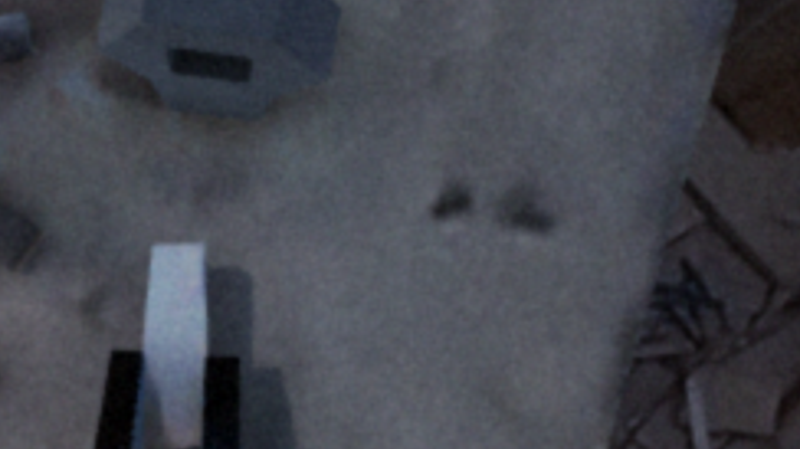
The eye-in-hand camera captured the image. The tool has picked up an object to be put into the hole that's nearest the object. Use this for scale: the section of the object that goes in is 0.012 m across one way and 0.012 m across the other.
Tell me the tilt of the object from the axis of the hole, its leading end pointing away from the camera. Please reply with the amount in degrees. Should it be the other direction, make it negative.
-6
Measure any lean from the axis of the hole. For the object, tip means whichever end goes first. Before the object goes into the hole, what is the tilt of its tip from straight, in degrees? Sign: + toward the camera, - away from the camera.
+6°
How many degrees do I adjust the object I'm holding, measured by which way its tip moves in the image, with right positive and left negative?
8°
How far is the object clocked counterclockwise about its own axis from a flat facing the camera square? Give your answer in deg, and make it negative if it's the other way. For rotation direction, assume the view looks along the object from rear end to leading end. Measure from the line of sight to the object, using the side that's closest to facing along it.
1
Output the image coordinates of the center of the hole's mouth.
(209, 66)
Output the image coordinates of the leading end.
(179, 241)
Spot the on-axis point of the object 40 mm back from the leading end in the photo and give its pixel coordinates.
(172, 430)
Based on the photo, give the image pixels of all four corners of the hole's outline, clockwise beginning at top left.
(164, 46), (252, 58), (250, 83), (171, 73)
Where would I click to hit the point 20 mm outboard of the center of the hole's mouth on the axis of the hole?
(192, 163)
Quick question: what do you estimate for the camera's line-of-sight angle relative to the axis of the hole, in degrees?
73°
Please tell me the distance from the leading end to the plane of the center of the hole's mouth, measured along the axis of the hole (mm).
36 mm
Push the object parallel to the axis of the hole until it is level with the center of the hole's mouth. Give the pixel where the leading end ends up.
(210, 69)
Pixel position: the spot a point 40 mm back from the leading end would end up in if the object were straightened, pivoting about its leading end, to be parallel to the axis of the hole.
(145, 431)
